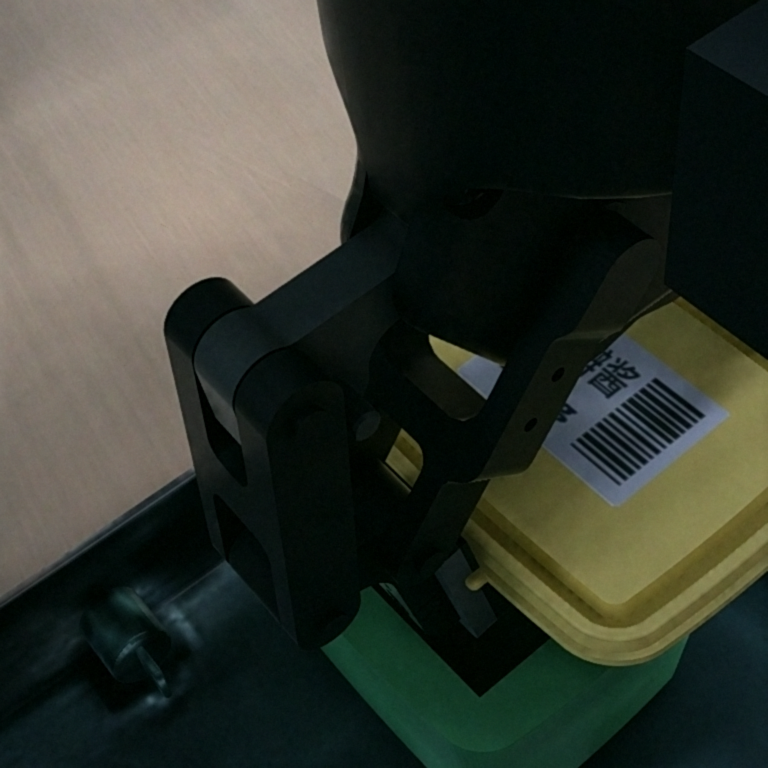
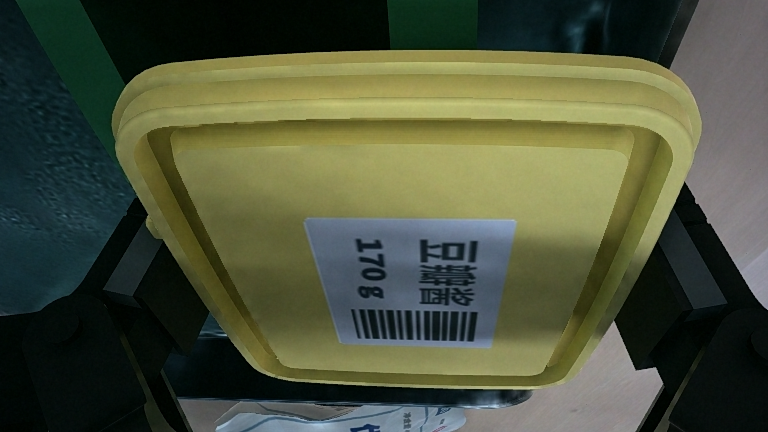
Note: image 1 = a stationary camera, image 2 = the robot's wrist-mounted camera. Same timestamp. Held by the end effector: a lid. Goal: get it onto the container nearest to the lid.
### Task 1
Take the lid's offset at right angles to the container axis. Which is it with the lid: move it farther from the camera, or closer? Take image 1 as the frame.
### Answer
Move it closer to the camera, 7 mm.
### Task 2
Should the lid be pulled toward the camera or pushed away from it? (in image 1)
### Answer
pulled
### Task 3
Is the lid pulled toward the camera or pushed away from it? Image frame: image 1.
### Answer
pushed
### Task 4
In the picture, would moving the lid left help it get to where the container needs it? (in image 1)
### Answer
Yes
